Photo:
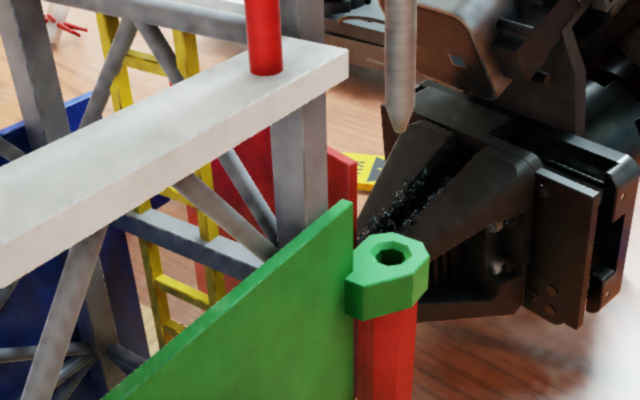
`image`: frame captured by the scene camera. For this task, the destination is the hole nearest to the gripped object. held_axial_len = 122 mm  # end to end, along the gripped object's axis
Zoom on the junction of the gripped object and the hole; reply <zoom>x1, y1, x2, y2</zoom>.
<zoom>170, 0, 500, 330</zoom>
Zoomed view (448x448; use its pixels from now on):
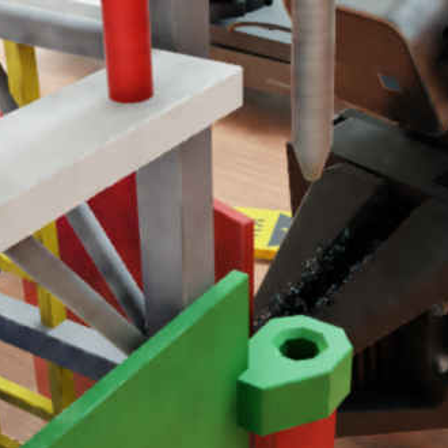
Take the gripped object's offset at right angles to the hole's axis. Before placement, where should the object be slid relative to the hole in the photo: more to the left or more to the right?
It should be slid more to the left.
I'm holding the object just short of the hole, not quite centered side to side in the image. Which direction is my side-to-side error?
Rightward.
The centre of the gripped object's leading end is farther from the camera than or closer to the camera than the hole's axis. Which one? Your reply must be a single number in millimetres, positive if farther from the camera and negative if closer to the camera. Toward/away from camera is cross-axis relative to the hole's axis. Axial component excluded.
-1.2
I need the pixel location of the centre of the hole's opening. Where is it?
(299, 343)
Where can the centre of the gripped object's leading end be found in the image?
(311, 178)
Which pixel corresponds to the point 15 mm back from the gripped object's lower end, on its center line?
(312, 84)
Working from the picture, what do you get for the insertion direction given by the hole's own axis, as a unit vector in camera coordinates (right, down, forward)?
[0.02, 0.85, 0.52]
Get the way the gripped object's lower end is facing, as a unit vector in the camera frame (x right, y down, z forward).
[0.05, 0.85, 0.53]
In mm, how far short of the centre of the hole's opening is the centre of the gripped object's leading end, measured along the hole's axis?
31.6 mm
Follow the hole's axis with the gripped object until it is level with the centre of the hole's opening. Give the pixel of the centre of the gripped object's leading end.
(305, 348)
